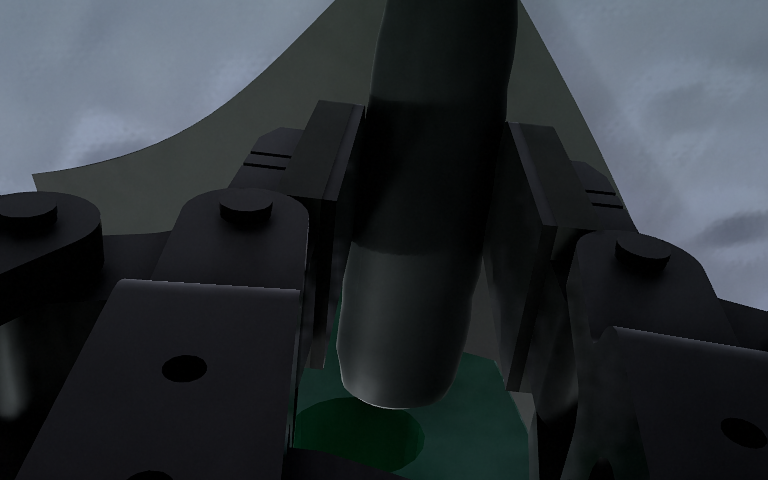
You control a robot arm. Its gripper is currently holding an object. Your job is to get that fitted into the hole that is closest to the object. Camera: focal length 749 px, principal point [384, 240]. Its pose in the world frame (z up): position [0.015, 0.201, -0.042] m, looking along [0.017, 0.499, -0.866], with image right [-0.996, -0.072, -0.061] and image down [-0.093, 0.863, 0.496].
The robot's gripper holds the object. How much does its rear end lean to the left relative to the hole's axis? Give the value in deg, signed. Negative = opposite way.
-3
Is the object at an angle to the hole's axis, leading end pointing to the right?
no
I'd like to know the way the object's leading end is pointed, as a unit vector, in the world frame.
[0.06, 1.00, 0.08]
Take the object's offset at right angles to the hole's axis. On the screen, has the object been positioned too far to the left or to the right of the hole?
It has been positioned too far to the right.
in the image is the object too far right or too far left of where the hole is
too far right
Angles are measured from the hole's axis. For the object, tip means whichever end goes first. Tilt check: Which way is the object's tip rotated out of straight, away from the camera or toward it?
The tip is rotated 4° toward the camera.
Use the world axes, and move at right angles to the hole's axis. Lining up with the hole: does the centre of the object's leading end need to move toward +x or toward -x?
+x
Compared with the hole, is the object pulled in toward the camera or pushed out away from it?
Pulled in
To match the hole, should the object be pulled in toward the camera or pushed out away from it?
Pushed out
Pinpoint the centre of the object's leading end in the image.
[391, 397]
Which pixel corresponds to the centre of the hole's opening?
[356, 434]
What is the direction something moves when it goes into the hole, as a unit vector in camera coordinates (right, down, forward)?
[-0.07, 0.86, 0.50]
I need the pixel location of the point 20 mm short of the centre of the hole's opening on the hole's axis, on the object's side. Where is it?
[362, 350]
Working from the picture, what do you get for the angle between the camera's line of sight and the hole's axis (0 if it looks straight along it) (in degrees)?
45°
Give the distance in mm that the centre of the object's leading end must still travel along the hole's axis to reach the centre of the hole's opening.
10.7 mm
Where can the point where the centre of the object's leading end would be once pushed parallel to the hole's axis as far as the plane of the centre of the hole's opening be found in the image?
[386, 440]
